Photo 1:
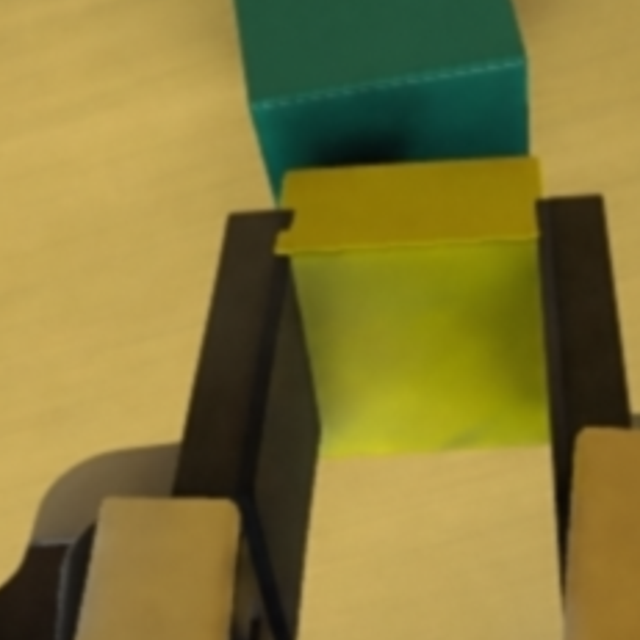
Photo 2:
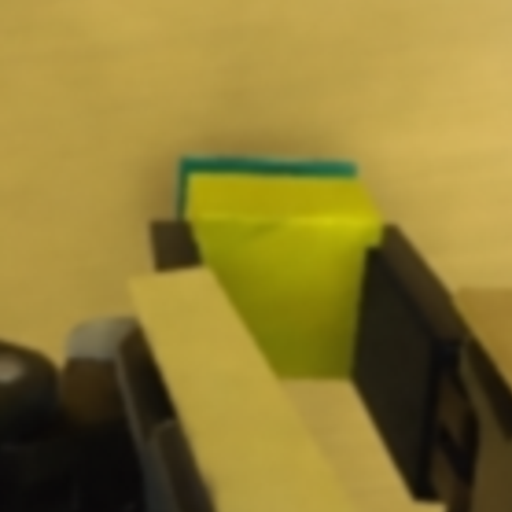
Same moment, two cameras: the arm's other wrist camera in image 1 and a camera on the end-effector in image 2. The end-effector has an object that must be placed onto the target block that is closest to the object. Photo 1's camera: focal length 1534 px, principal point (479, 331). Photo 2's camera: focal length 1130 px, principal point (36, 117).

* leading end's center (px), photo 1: (422, 266)
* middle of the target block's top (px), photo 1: (400, 162)
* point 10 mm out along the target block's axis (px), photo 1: (415, 236)
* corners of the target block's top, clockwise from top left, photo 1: (245, 106), (530, 56), (533, 210), (286, 254)
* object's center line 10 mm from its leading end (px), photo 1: (421, 324)
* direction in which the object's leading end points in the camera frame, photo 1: [-0.02, -0.61, 0.79]
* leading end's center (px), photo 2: (266, 252)
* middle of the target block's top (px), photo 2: (264, 242)
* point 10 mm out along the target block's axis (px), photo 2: (266, 247)
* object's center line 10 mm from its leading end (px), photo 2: (276, 284)
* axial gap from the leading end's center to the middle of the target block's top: 14.2 mm
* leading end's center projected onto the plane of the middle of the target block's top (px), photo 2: (264, 244)
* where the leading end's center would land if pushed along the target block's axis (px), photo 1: (400, 160)
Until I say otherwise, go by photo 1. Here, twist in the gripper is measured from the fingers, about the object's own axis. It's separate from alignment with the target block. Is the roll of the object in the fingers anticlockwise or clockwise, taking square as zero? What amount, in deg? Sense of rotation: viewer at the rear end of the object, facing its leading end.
clockwise, 1°
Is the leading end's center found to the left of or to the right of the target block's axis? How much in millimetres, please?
right, 0.1 mm
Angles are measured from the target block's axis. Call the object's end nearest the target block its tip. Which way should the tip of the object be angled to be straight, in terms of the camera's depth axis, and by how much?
Toward the camera, 23°
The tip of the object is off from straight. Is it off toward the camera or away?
away
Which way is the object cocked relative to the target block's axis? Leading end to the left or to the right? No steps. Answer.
right
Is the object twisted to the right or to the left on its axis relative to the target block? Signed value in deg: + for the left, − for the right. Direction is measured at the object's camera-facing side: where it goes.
-1
